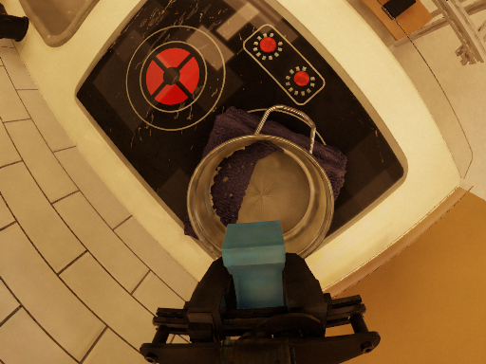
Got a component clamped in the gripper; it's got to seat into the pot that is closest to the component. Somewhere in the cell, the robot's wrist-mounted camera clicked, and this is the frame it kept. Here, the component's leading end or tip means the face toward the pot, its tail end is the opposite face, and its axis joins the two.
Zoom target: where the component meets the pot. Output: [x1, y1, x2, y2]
[110, 84, 390, 364]
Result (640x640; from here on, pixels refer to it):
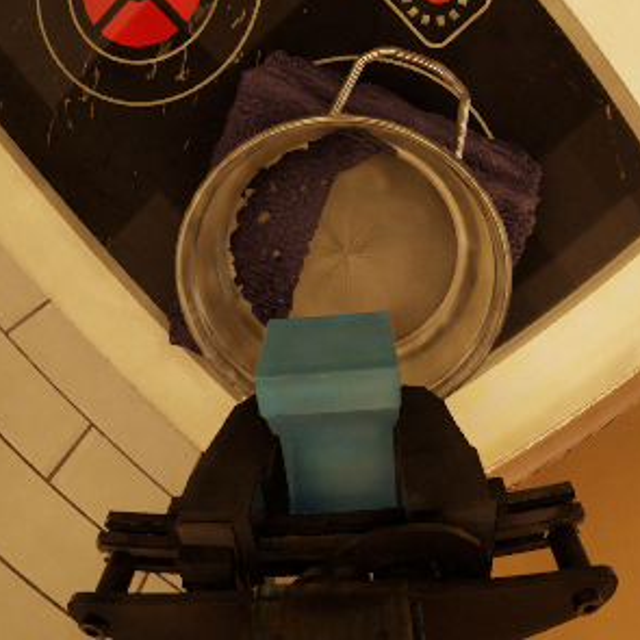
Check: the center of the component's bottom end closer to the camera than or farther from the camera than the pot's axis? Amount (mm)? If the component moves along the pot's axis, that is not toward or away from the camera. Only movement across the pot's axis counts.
farther, 26.3 mm
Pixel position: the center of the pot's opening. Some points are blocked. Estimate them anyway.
x=340, y=290
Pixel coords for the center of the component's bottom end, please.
x=338, y=419
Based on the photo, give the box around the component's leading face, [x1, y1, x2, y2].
[268, 309, 395, 504]
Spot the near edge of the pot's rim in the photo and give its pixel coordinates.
x=361, y=122
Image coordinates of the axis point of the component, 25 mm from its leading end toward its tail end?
x=337, y=481
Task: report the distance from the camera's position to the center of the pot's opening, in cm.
15.7 cm
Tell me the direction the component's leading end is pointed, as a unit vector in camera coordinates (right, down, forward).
[0.05, -0.27, 0.96]
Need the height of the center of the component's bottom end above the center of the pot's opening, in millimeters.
24.9 mm
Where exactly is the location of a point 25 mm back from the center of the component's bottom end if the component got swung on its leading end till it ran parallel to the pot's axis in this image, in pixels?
x=329, y=482
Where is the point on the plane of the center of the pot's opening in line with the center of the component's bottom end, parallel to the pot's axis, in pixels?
x=344, y=370
